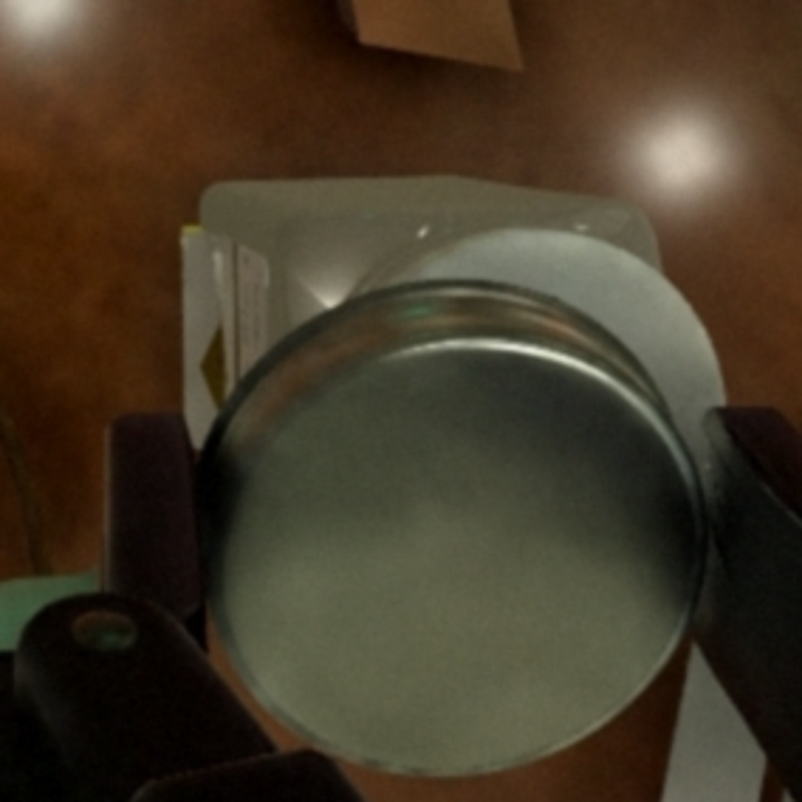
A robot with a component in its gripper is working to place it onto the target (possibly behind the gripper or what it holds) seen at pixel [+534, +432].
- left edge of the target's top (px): [334, 434]
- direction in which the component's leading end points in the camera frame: [-0.01, -0.36, 0.93]
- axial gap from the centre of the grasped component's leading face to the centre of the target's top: 11.3 mm
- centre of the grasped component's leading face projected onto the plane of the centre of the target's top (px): [405, 483]
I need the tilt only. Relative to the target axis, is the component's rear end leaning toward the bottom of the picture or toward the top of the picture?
down
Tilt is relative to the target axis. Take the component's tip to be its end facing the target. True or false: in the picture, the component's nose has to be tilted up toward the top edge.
False
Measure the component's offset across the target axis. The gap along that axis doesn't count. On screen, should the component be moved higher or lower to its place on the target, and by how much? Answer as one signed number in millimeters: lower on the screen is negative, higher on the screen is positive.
+4.9 mm
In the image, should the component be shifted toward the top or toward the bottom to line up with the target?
Toward the top
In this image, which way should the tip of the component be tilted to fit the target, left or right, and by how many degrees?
Left, 4 degrees
